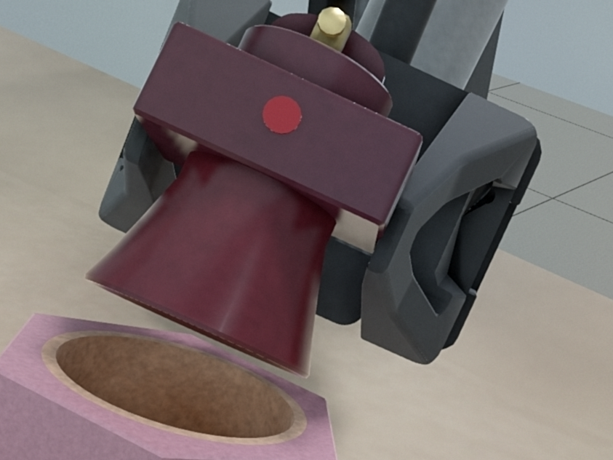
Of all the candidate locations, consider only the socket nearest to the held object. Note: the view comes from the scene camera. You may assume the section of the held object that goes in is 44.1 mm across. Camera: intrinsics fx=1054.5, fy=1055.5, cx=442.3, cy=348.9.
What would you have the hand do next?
Tilt the held object's back end 7° to the left and 17° toward the viewer, pivoting on its leading end. Then guide it straight in.
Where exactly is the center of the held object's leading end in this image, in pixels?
(197, 330)
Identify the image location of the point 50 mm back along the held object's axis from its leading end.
(310, 90)
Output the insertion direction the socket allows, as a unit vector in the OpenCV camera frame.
[-0.35, 0.91, 0.21]
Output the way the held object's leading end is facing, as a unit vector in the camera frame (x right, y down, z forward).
[-0.40, 0.91, -0.10]
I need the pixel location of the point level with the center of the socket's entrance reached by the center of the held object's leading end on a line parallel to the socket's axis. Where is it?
(180, 384)
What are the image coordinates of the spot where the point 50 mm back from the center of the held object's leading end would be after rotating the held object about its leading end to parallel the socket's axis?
(282, 66)
